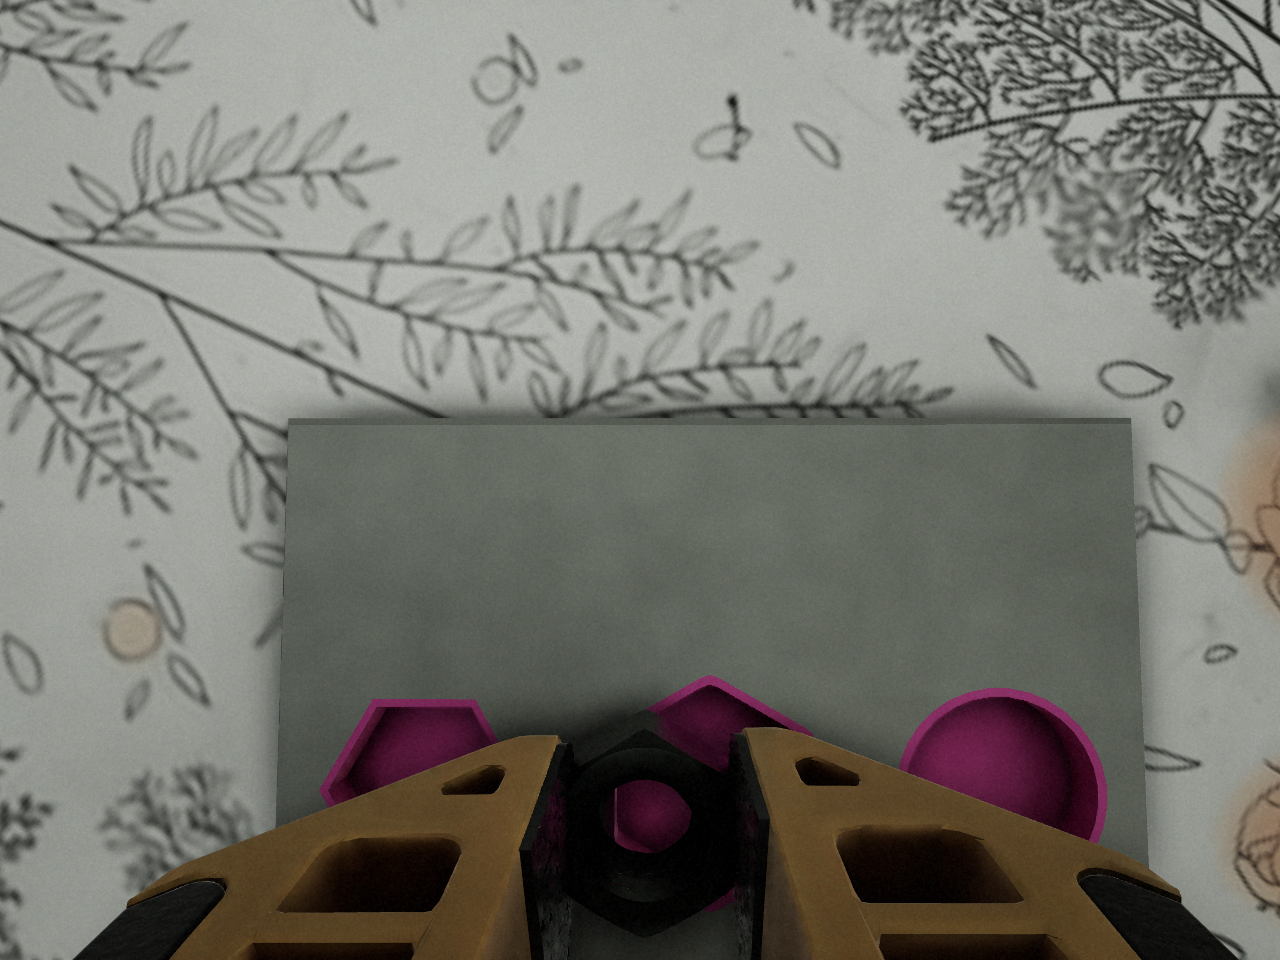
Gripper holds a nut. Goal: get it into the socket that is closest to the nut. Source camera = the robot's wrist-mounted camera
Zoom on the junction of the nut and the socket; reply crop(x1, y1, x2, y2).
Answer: crop(400, 440, 920, 960)
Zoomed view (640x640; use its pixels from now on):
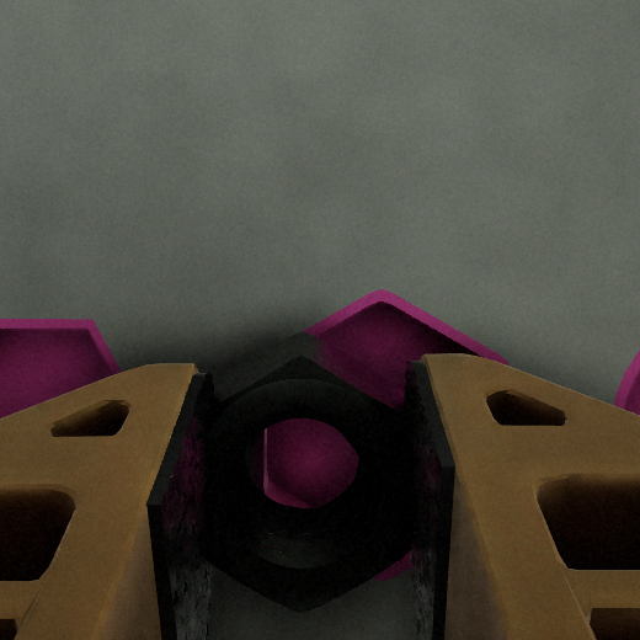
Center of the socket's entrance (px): (381, 433)
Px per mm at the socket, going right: 11.3
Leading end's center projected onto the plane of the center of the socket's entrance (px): (302, 435)

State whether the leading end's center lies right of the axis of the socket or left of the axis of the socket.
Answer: Left
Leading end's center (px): (302, 445)
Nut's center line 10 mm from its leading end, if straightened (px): (301, 479)
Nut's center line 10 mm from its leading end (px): (301, 486)

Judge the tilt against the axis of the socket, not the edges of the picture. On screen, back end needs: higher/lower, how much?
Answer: Higher, 3°

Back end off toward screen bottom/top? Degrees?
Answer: Toward screen bottom, 3°
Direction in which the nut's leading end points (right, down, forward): [0.02, 0.03, 1.00]

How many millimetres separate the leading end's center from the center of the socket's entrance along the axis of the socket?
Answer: Unclear when looking along the axis: probably 0 to 8 mm. A side view would help.
